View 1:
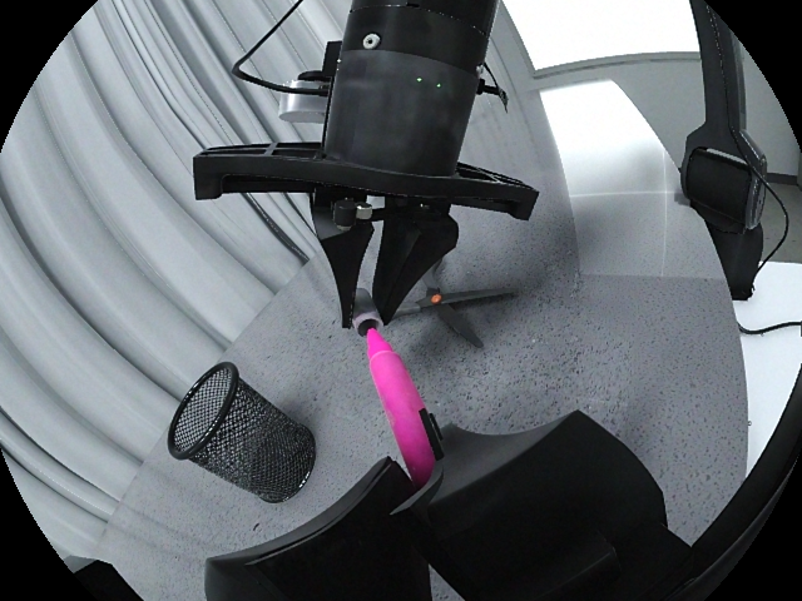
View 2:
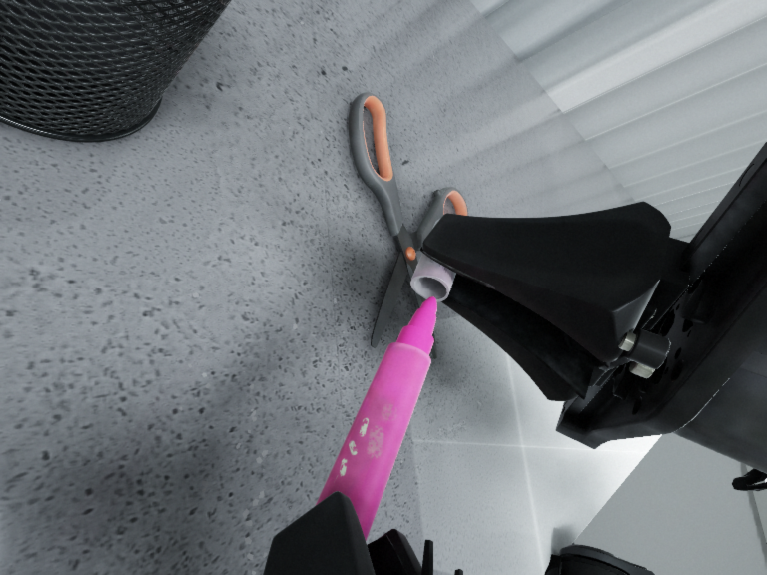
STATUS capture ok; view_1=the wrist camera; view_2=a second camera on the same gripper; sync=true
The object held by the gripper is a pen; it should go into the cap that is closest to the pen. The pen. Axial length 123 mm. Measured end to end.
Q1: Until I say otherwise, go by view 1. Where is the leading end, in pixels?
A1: (370, 329)
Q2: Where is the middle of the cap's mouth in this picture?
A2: (369, 328)
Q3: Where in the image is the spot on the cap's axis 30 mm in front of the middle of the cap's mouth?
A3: (384, 366)
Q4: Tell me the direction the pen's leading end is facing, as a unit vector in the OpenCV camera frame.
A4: [-0.32, -0.52, 0.79]
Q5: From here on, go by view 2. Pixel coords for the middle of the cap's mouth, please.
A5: (430, 288)
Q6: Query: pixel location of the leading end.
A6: (433, 297)
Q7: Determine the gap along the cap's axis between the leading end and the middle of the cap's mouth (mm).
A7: 4
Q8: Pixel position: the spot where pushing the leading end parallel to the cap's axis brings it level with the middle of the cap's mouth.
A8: (436, 289)
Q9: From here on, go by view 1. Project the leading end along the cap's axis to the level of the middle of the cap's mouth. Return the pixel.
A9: (369, 324)
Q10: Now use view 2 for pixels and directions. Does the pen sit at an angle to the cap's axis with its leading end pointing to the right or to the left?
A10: right
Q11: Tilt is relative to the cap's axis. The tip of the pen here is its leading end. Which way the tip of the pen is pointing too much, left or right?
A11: It points too much to the right.
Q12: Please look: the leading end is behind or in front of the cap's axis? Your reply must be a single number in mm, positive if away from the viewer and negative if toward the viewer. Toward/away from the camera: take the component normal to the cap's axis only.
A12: -1
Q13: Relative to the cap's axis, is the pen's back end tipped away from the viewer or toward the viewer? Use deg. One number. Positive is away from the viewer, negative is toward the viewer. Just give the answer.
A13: 1
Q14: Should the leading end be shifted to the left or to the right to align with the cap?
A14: left
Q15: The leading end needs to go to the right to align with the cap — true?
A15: no
